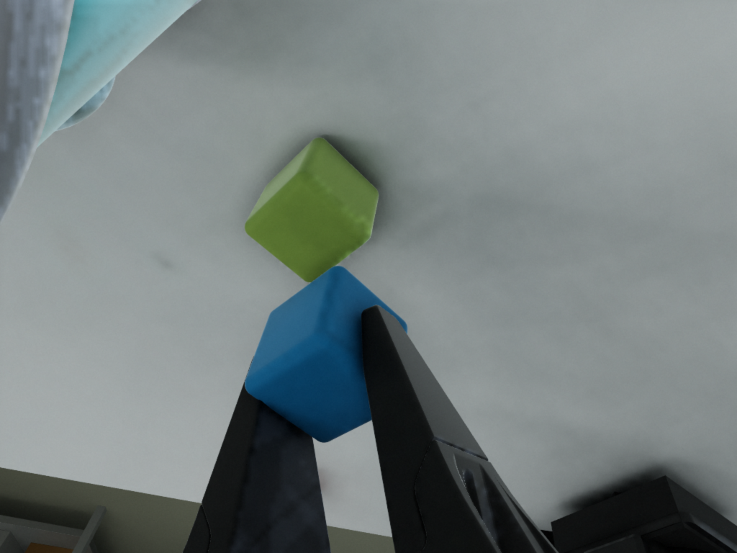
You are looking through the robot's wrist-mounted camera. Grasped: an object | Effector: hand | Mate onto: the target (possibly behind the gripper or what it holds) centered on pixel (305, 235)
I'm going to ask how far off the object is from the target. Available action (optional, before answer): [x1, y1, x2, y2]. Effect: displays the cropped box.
[170, 90, 570, 490]
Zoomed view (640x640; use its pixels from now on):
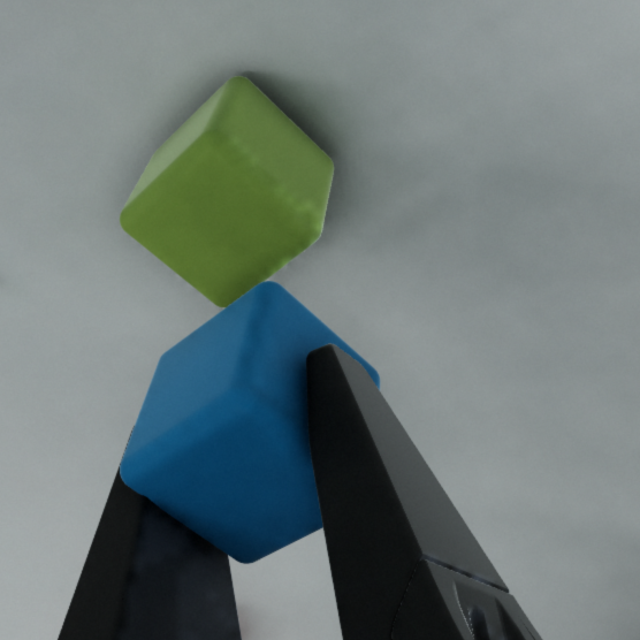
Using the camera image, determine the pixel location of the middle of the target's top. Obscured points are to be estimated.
[216, 232]
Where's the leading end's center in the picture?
[270, 361]
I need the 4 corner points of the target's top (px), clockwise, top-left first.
[113, 227], [209, 136], [322, 238], [222, 315]
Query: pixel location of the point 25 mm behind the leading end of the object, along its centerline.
[244, 486]
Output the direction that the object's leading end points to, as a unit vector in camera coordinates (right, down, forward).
[0.10, -0.61, 0.79]
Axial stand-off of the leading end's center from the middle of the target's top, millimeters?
18 mm
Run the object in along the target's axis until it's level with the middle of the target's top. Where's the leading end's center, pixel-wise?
[287, 291]
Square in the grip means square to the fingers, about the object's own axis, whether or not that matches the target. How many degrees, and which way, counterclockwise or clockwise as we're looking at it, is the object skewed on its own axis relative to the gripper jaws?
12 degrees counterclockwise
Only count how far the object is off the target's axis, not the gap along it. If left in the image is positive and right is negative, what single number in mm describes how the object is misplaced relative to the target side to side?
-14 mm
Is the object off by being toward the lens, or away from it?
Away from the lens, 8 mm.
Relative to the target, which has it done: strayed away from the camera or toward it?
away
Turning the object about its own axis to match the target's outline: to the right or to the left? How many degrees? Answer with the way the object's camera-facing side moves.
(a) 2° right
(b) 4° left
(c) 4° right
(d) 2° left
d
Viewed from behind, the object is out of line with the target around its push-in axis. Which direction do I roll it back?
Counterclockwise
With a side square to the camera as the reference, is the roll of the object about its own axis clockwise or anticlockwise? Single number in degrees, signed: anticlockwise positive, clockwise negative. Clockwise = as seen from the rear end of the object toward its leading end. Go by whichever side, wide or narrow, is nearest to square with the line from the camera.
-36
